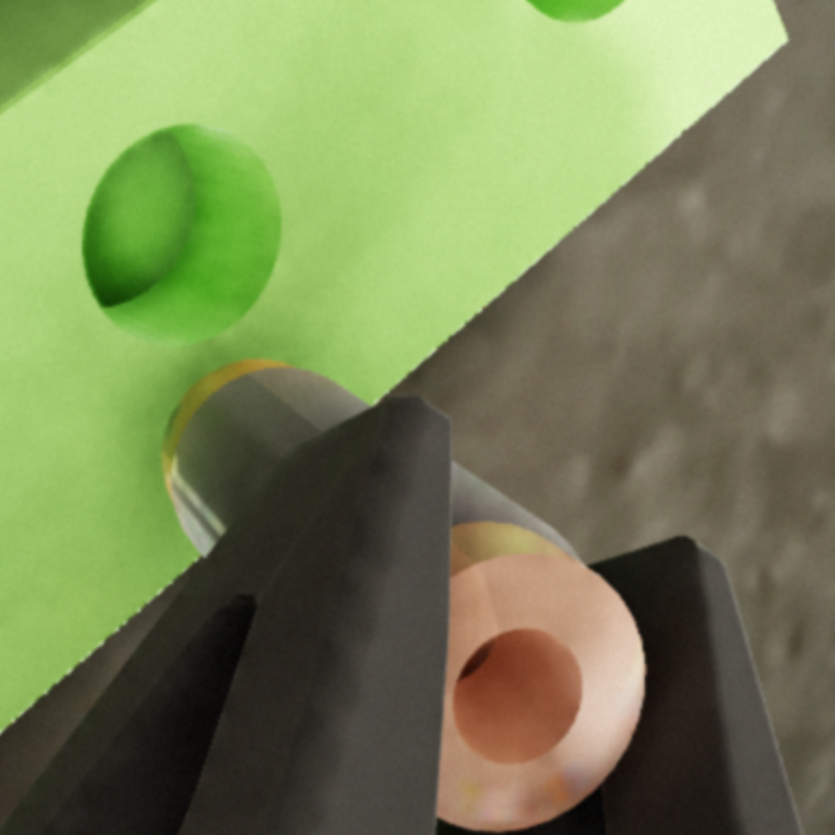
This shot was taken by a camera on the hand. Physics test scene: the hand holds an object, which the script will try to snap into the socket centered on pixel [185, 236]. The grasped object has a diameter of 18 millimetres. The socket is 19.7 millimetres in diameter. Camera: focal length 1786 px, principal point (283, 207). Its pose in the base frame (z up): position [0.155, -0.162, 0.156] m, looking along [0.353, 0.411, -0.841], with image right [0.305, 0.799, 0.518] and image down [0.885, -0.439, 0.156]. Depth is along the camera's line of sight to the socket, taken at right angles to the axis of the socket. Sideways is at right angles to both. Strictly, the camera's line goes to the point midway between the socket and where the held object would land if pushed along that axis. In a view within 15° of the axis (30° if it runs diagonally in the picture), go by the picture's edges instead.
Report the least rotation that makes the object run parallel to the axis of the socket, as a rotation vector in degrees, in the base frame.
[-13, 9, 0]
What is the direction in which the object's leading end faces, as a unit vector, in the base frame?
[0.15, 0.22, -0.96]
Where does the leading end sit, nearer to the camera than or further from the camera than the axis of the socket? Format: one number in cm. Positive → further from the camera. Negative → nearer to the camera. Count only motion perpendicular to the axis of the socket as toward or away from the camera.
1.2
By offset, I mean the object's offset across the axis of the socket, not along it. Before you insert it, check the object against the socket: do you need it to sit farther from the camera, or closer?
Closer
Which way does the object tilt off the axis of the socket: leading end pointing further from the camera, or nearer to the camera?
Further
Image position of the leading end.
(251, 450)
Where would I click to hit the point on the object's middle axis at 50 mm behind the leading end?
(467, 649)
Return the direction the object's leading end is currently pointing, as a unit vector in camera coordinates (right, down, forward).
[-0.28, -0.11, 0.95]
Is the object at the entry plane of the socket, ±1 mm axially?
No
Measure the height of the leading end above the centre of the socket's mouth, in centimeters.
0.6 cm
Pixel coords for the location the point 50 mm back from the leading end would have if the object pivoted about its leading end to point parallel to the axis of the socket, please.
(645, 661)
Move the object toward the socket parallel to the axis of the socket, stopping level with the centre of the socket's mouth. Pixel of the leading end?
(218, 432)
